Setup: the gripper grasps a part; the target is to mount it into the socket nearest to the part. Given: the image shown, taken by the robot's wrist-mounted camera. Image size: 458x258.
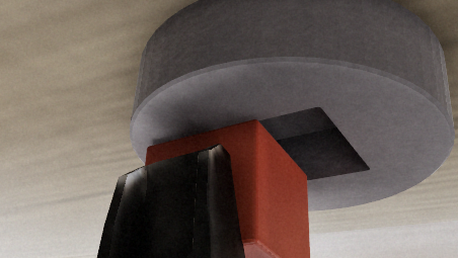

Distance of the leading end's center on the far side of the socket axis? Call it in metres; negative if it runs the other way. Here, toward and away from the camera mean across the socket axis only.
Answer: 0.004
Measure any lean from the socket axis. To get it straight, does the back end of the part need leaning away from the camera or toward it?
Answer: Away from the camera
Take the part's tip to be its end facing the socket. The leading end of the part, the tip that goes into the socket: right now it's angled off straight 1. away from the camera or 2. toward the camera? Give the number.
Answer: 1
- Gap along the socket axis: 0.001 m
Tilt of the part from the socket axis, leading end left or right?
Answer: Left
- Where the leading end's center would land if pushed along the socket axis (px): (228, 157)
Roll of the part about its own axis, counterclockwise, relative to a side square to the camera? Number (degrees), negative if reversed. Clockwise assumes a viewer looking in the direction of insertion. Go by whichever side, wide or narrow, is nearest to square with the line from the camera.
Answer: 29
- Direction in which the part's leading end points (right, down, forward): [0.07, -0.87, 0.49]
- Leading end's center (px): (228, 160)
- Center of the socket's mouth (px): (283, 153)
